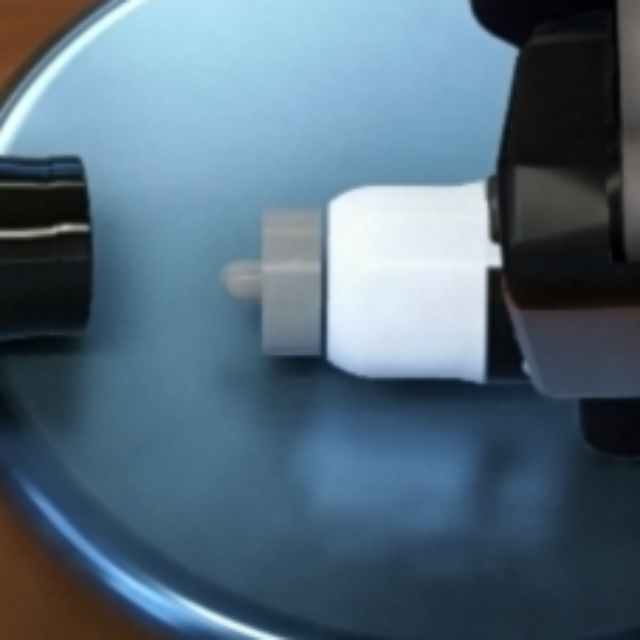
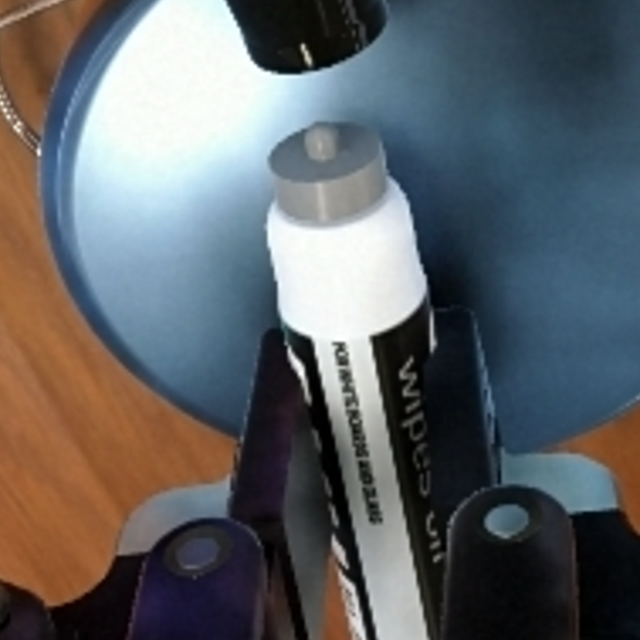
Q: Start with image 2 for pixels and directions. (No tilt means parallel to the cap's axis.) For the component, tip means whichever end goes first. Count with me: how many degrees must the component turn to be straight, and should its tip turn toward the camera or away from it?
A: 4 degrees, toward the camera.
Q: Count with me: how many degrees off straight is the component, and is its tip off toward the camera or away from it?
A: 4 degrees, away from the camera.
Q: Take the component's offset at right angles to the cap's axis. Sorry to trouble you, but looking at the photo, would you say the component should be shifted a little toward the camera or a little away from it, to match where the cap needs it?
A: toward
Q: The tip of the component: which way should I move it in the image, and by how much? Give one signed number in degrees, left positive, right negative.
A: 8°
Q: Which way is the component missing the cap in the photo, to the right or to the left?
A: It's missing it to the left.
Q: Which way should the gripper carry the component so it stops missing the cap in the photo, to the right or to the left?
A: It should carry it to the right.
